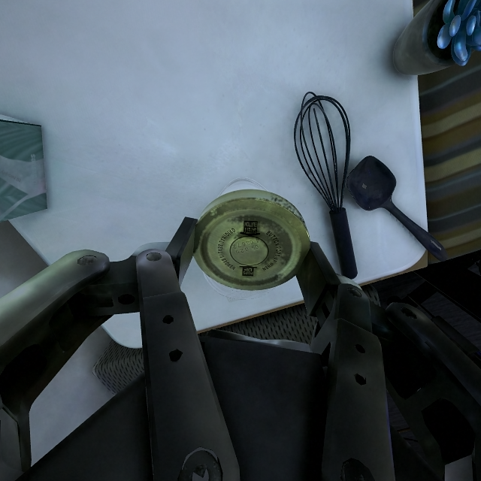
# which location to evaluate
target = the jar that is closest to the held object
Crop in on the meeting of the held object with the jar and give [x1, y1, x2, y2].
[130, 90, 410, 370]
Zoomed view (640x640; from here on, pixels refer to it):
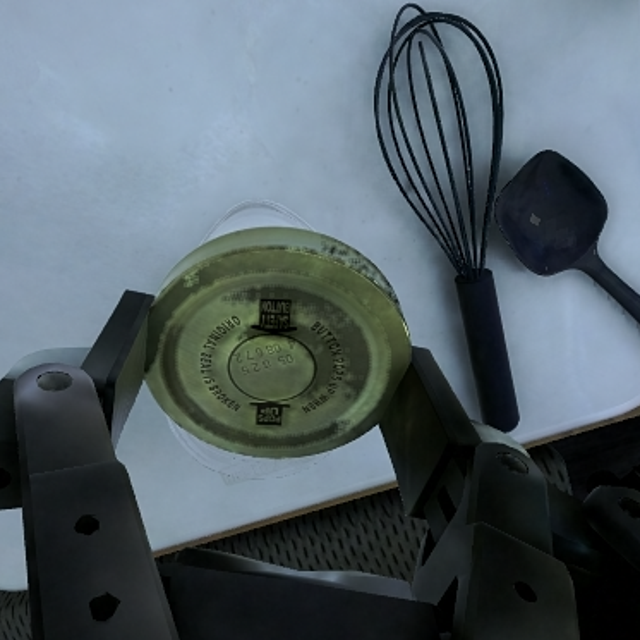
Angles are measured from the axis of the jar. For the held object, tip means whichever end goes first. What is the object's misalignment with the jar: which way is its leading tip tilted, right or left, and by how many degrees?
Right, 2 degrees
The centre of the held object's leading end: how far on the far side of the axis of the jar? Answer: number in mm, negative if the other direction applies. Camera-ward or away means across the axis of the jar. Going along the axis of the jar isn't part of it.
-25.9
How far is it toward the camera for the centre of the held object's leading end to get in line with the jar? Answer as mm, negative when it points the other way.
-25.9
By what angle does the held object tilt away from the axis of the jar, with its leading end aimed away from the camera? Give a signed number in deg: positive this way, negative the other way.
-14
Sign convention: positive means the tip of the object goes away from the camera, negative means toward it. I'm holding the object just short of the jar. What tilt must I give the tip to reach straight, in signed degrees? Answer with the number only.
14
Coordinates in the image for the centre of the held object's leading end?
(273, 345)
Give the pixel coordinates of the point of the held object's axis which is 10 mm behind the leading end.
(273, 369)
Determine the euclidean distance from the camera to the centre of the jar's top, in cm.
14.6 cm
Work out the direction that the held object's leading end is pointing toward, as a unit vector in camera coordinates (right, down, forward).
[0.06, -0.60, 0.80]
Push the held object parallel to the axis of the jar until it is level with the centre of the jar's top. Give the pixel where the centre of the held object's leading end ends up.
(273, 325)
